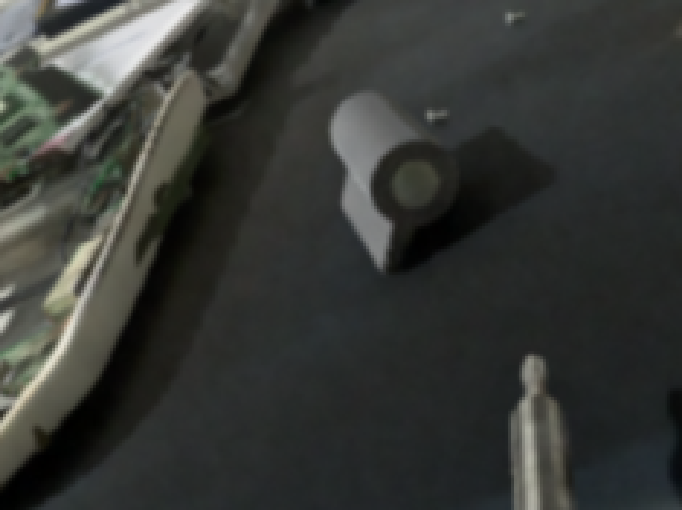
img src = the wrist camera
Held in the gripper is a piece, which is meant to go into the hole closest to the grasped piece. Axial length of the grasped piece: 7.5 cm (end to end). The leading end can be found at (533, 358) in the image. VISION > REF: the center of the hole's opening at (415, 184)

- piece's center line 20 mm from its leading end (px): (539, 440)

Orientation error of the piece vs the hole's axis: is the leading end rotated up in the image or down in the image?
up

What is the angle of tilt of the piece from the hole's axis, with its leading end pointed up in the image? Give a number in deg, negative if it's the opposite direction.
5
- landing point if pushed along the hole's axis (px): (397, 188)
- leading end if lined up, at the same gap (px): (558, 351)
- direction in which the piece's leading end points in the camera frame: [-0.03, -0.38, 0.93]
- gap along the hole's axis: 82.6 mm
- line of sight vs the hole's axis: 22 deg
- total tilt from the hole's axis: 18 deg
